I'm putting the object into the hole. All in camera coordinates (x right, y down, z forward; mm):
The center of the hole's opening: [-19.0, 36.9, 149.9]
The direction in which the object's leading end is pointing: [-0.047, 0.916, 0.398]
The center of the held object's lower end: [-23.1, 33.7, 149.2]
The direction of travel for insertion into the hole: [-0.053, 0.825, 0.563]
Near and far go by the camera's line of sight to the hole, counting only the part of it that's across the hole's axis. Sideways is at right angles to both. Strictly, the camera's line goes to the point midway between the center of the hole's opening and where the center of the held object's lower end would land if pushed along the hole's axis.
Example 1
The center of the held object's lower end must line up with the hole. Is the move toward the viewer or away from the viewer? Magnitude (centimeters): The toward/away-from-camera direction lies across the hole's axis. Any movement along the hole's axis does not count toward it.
Toward, 0.19 cm
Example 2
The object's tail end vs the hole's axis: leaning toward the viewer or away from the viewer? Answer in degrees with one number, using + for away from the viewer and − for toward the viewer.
+11
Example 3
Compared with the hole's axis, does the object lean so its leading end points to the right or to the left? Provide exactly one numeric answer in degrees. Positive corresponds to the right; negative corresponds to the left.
-1
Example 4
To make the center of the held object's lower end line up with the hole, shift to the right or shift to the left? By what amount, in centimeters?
Right, 0.41 cm
